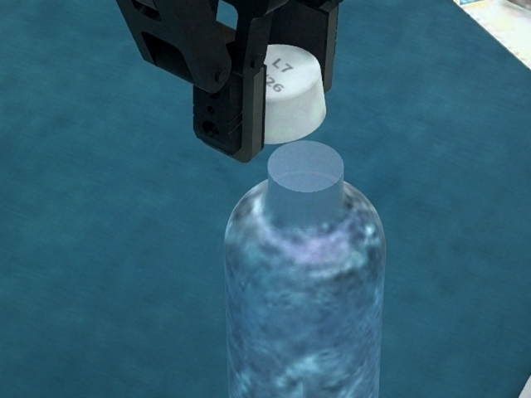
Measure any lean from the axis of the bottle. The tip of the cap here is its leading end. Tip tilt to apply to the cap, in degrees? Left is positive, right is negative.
+6°
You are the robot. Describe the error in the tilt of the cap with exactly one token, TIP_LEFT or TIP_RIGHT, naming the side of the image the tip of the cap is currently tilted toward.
TIP_RIGHT
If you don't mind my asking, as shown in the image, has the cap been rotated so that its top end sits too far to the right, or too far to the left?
Its top end sits 6° too far to the left.
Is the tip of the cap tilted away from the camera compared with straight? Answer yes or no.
no
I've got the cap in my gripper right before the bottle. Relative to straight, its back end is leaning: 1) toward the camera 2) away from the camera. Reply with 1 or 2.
2
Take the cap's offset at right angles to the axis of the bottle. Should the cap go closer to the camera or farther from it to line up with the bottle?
Farther
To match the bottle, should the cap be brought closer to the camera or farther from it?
Farther
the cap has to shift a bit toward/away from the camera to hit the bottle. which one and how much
away, 10.9 mm
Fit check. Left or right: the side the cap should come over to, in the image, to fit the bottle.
Right
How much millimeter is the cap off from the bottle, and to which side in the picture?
9.9 mm to the left
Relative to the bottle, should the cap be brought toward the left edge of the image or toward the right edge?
It should be brought toward the right edge.
